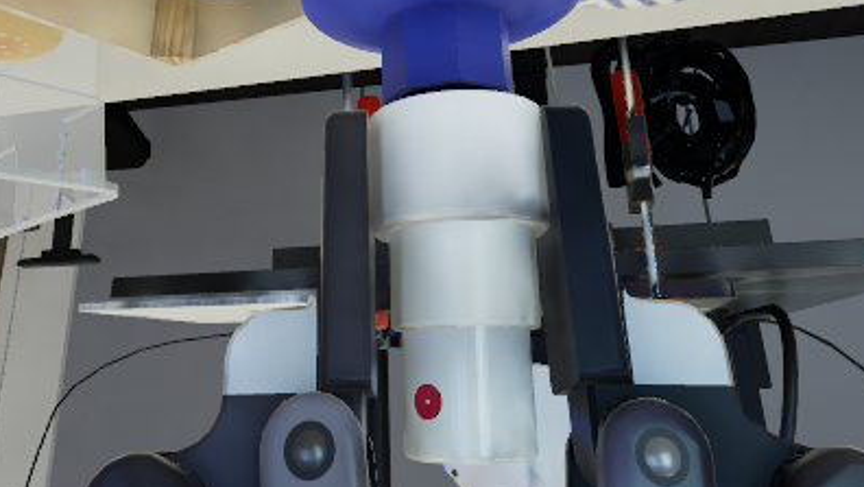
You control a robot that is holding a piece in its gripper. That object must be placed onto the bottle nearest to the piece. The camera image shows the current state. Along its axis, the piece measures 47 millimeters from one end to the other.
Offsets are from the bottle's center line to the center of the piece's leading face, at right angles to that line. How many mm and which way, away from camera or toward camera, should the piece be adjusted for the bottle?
7 mm away from the camera.
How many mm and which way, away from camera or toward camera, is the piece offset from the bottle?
7 mm toward the camera.
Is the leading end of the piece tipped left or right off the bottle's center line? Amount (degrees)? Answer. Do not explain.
0°
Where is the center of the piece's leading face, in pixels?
(455, 120)
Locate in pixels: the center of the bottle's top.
(449, 103)
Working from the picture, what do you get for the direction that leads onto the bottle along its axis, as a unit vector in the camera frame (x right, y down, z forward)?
[-0.02, -0.92, 0.38]
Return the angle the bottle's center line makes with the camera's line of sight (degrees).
71°
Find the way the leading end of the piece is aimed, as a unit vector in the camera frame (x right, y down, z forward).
[-0.01, -0.92, 0.40]
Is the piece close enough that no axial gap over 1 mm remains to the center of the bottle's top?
No
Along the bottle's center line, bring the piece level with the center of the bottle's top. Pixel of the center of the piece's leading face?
(452, 88)
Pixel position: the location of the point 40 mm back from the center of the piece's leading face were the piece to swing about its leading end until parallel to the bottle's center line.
(473, 399)
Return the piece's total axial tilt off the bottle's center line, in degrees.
1°
